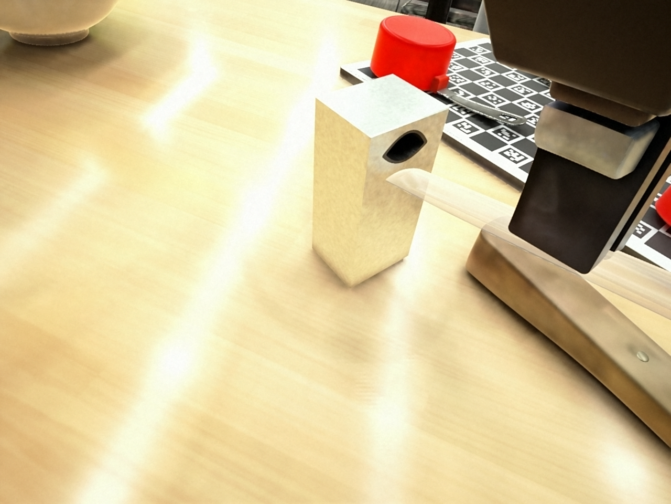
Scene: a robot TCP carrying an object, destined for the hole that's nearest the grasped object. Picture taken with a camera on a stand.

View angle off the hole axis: 57°

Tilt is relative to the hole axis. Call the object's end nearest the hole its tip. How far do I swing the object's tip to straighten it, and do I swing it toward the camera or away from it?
7°, toward the camera

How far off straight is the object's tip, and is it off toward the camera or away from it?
7°, away from the camera
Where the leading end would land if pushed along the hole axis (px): (393, 169)

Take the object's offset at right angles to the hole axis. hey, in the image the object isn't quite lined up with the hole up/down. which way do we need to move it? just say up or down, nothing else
up

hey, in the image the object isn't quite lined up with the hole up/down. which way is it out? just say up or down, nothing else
down
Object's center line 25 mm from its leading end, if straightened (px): (453, 214)
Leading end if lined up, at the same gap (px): (412, 151)

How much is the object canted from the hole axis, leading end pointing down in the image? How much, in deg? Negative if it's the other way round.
10
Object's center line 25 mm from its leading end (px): (457, 200)
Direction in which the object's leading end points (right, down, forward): [-0.62, -0.44, 0.65]
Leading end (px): (399, 173)
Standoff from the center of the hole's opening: 3 mm

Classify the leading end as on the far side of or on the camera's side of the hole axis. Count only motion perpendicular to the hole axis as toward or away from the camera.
Far side
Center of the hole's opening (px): (406, 146)
